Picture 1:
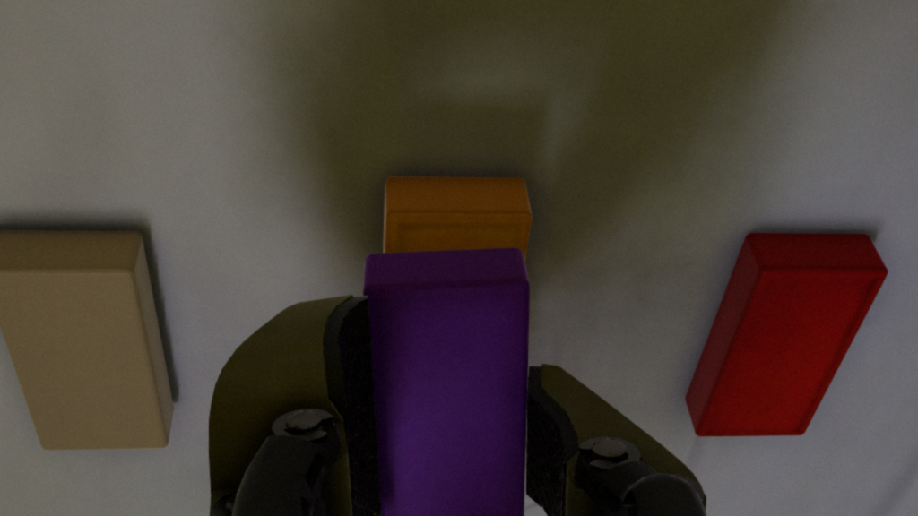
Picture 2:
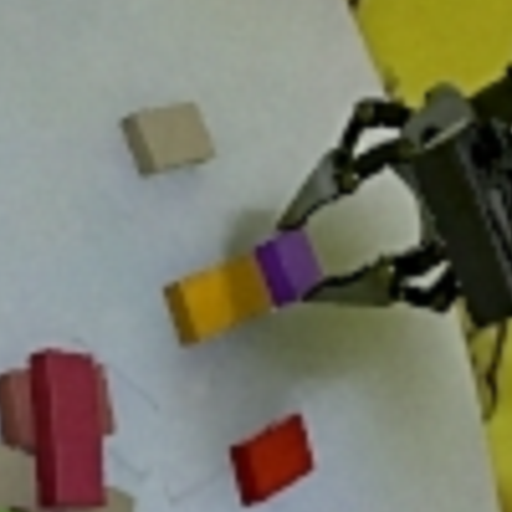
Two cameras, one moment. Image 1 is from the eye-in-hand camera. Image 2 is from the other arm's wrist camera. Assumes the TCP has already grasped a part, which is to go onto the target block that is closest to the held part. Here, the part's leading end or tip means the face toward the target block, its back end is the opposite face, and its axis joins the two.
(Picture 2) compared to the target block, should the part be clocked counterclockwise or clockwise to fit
clockwise
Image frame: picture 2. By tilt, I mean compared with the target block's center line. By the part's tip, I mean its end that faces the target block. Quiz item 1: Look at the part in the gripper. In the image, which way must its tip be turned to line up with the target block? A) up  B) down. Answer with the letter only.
A
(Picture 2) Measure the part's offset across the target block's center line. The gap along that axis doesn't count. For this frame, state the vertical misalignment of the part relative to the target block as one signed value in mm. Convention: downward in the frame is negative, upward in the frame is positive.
+2.4 mm
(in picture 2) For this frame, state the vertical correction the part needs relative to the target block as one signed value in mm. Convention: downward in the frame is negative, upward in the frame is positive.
-2.4 mm
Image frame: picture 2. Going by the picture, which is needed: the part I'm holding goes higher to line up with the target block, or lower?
lower
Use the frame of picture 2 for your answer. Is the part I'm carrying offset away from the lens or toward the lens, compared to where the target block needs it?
It's offset away from the lens.
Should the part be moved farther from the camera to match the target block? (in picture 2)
No
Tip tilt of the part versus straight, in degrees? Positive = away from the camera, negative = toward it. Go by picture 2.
-12.5°
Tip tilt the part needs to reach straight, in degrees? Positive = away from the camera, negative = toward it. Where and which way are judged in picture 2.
+12.5°
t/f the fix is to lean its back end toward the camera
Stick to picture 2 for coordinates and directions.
true
